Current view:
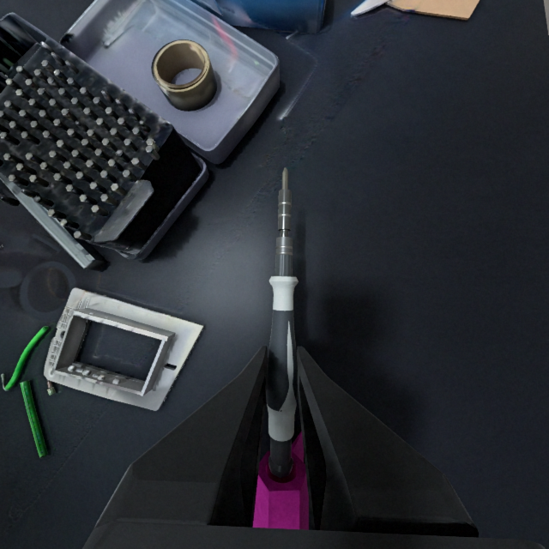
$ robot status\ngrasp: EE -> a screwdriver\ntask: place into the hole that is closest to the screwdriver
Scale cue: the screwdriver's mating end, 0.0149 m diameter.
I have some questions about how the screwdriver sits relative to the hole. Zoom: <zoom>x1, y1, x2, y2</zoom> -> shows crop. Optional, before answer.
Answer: <zoom>190, 350, 350, 510</zoom>
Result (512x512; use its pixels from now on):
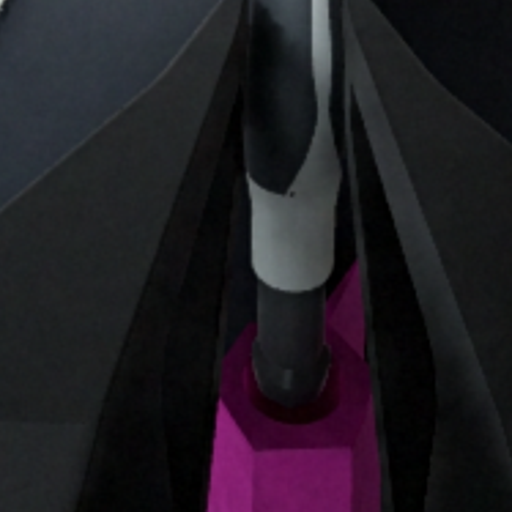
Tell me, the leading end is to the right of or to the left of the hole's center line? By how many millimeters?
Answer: Left, 0.6 mm
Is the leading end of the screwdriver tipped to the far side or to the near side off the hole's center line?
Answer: Far side
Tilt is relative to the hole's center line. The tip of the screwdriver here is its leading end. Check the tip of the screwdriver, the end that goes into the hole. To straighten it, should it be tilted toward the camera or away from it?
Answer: Toward the camera
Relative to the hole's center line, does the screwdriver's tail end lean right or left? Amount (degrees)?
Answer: 0 degrees
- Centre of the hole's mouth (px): [294, 378]
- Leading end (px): [290, 372]
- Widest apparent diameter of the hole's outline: 103 px
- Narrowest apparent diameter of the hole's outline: 86 px
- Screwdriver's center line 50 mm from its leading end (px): [295, 70]
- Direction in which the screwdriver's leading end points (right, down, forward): [-0.02, 1.00, -0.03]
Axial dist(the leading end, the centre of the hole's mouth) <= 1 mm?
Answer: Yes
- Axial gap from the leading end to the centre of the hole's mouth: 0.6 mm
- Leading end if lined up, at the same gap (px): [294, 373]
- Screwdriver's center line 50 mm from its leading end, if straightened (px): [295, 61]
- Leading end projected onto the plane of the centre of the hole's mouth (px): [290, 376]
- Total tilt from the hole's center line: 4 degrees
